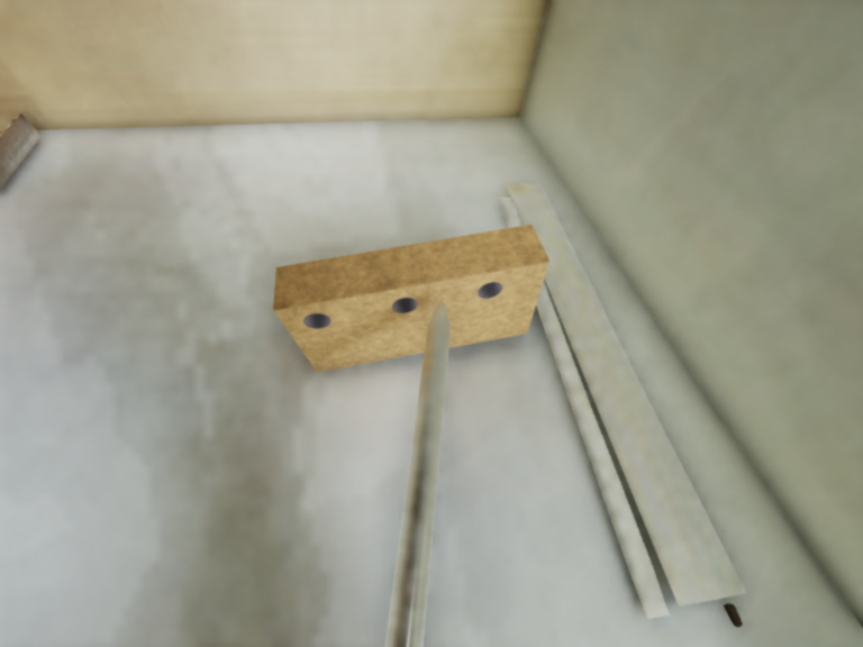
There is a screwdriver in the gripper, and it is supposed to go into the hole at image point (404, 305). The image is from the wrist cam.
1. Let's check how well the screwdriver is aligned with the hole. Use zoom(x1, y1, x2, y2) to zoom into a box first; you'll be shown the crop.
zoom(340, 210, 540, 410)
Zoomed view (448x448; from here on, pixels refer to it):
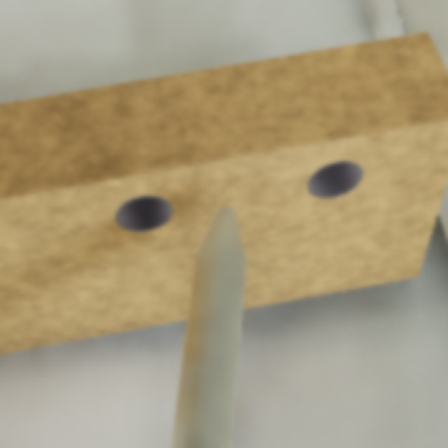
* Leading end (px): (226, 211)
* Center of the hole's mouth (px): (144, 214)
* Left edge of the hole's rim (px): (118, 219)
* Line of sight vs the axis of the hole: 53°
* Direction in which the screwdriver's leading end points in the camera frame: [0.10, -0.81, 0.58]
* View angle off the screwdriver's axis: 52°
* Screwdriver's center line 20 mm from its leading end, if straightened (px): (260, 347)
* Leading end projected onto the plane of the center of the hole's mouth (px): (216, 171)
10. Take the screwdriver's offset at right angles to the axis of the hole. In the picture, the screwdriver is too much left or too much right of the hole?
Too much right
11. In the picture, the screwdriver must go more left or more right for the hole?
More left
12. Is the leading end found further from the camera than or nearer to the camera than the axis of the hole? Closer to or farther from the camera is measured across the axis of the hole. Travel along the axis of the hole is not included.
Nearer
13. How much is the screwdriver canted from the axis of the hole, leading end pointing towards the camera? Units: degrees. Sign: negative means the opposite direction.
-3
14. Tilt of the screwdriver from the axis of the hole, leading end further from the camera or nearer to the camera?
Further
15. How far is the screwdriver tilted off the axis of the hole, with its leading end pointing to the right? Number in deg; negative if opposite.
16
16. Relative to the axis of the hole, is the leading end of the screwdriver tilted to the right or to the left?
Right
